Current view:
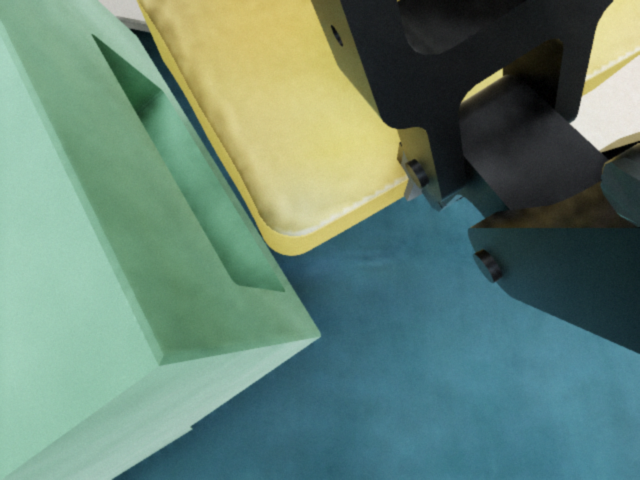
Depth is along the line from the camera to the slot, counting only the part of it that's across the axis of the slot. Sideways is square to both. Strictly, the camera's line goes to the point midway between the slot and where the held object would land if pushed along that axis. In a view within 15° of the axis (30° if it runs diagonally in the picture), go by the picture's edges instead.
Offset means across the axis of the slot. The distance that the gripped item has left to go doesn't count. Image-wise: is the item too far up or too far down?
Too far up
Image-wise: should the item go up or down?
Down
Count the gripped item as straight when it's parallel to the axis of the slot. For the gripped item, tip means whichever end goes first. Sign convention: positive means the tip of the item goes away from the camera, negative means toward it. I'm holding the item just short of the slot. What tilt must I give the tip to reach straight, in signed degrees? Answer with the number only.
14
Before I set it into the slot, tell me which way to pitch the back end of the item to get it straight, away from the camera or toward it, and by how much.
Toward the camera by 14°
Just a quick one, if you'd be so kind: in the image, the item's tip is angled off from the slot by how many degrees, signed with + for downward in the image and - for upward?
-12°
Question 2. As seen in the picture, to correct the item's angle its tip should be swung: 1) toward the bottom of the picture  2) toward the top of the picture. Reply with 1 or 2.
1
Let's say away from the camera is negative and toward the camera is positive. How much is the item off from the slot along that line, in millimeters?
+7.6 mm
